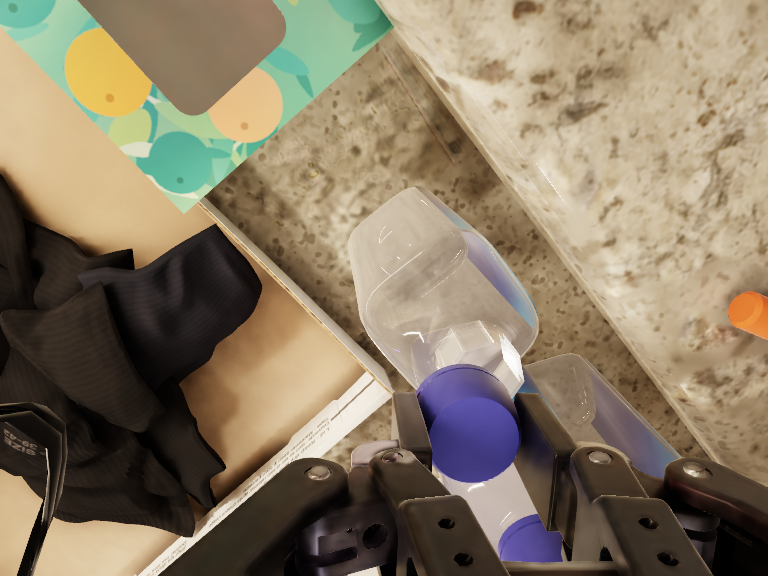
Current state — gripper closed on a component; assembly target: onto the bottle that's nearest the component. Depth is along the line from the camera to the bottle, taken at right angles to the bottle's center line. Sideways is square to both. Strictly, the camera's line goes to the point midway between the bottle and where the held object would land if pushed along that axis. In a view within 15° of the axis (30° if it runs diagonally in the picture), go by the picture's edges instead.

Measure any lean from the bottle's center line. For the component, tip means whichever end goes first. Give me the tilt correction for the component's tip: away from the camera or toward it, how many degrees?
Toward the camera, 10°
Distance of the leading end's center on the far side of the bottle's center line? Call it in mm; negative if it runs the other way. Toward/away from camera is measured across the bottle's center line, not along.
3
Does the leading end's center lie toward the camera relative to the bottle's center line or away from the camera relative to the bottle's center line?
Away
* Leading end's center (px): [460, 411]
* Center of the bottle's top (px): [485, 378]
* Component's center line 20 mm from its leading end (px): [472, 438]
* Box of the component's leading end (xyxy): [410, 362, 510, 458]
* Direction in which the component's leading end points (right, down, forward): [-0.04, -0.16, 0.99]
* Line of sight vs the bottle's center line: 32°
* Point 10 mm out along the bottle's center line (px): [494, 394]
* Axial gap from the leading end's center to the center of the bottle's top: 6 mm
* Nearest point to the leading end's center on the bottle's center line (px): [490, 386]
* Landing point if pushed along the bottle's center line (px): [456, 402]
